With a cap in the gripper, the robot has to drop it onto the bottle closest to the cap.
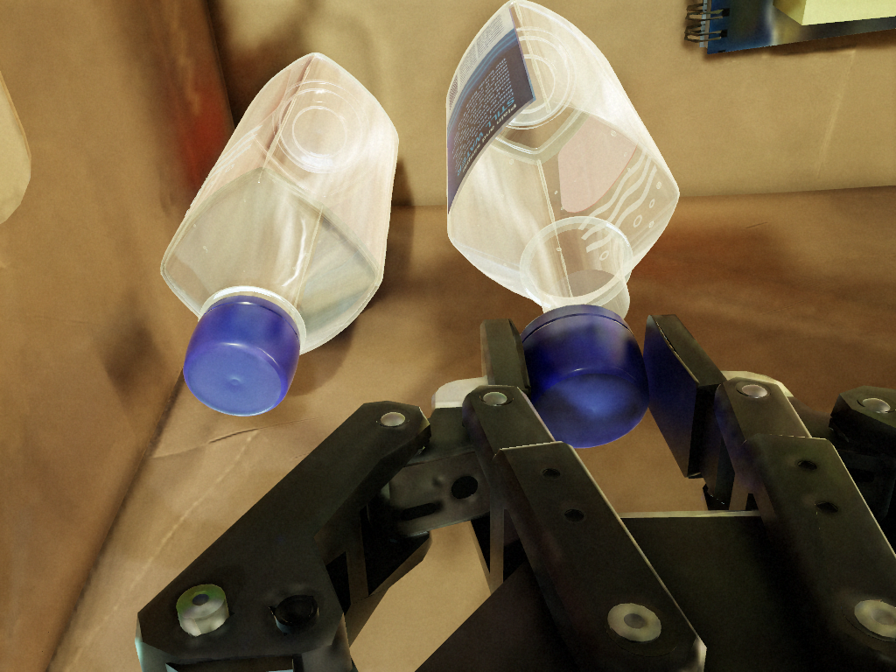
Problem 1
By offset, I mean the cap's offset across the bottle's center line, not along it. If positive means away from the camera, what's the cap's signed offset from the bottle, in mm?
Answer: +1.8 mm
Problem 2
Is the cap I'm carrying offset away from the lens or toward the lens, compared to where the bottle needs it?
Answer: It's offset away from the lens.
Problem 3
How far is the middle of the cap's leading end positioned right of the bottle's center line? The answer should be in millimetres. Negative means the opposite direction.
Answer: -5.9
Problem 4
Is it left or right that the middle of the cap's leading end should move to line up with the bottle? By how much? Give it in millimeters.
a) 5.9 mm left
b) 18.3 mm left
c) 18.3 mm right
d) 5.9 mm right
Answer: d
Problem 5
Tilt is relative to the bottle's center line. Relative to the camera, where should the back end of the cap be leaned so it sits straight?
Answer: Toward the camera
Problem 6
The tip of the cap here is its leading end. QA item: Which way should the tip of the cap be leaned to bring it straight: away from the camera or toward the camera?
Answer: The tip should be leaned 4° away from the camera.
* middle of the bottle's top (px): [586, 305]
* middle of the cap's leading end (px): [573, 347]
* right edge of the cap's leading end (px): [632, 333]
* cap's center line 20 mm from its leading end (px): [586, 406]
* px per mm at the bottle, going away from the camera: 3.0
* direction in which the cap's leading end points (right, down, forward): [-0.02, -0.67, 0.74]
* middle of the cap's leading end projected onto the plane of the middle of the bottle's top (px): [565, 316]
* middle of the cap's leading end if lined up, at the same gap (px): [595, 336]
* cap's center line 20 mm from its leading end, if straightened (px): [585, 403]
